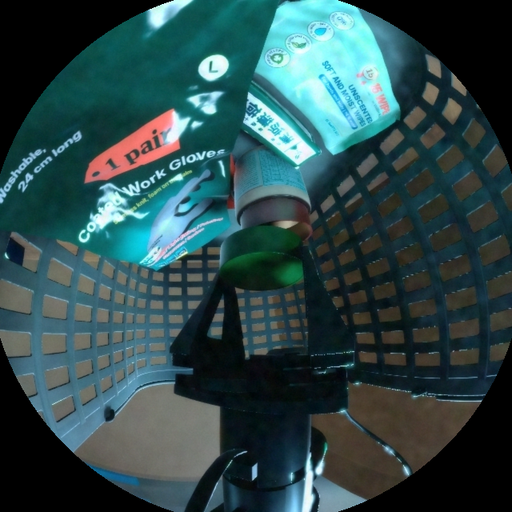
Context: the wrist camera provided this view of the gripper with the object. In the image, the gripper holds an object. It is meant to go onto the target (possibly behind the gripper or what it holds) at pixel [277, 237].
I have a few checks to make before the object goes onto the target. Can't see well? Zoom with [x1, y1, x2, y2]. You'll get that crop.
[190, 180, 350, 340]
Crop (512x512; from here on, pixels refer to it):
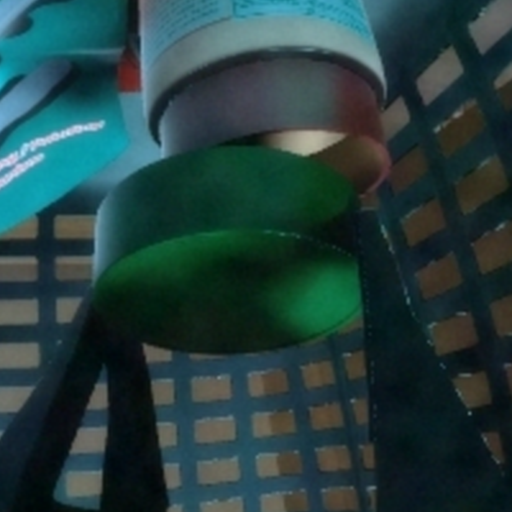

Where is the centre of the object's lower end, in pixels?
x=230, y=232

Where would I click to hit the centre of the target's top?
x=278, y=184

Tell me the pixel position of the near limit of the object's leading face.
x=213, y=146

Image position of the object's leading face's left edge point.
x=101, y=245

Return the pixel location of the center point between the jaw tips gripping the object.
x=233, y=257

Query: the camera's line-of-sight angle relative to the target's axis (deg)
67°

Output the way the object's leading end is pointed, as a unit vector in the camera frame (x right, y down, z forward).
[-0.03, -0.86, 0.52]

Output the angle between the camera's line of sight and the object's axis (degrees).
58°

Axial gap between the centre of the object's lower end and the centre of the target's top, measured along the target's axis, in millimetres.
12 mm

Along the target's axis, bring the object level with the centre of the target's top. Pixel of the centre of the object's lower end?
x=225, y=190

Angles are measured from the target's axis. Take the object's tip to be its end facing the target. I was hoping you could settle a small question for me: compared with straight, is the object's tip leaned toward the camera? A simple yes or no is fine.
No

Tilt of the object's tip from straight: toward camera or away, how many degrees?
Away, 13°

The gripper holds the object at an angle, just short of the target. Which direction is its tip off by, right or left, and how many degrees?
Right, 2 degrees

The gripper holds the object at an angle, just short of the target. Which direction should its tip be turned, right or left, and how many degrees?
Left, 2 degrees

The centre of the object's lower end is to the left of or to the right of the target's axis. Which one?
left

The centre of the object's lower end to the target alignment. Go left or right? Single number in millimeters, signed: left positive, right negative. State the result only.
-14

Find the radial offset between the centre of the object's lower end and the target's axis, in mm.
14 mm
